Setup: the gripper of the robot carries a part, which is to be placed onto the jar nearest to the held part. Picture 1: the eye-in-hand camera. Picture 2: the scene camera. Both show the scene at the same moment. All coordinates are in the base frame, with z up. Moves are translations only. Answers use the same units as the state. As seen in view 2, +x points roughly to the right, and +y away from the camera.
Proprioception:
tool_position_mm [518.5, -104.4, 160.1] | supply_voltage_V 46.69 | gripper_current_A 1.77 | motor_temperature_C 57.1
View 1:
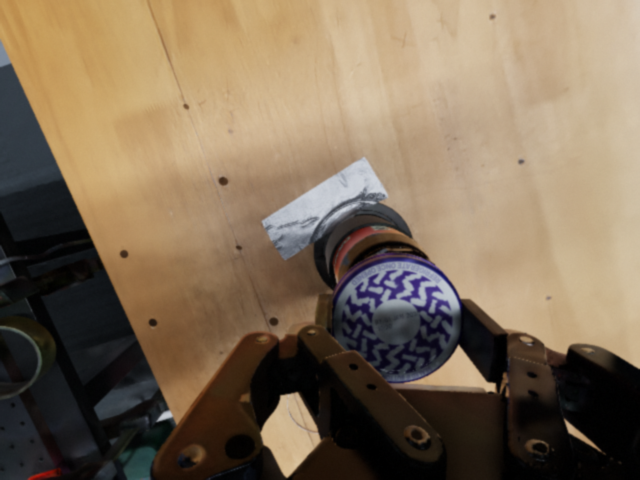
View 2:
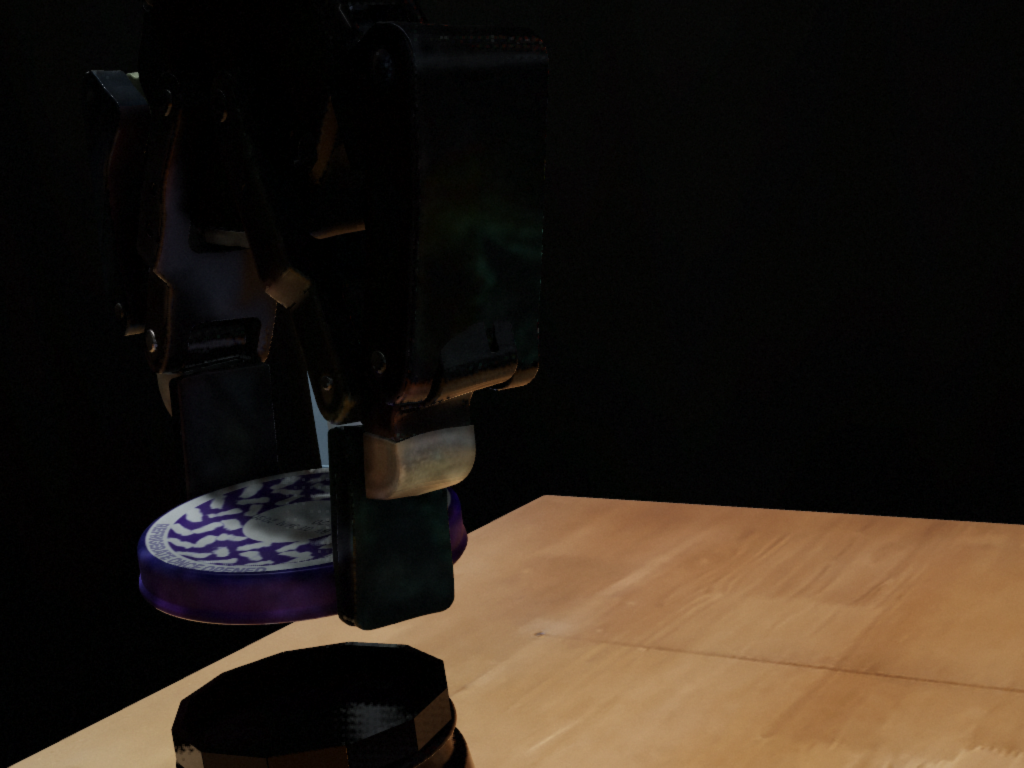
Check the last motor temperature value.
57.1 C
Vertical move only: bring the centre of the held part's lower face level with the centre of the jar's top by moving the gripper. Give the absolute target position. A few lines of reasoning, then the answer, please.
Now at [518.5, -104.4, 160.1]
Move by [0.0, 0.0, -33.8]
x: 518.5 + 0.0 = 518.5
y: -104.4 + 0.0 = -104.4
z: 160.1 - 33.8 = 126.3
Final answer: [518.5, -104.4, 126.3]
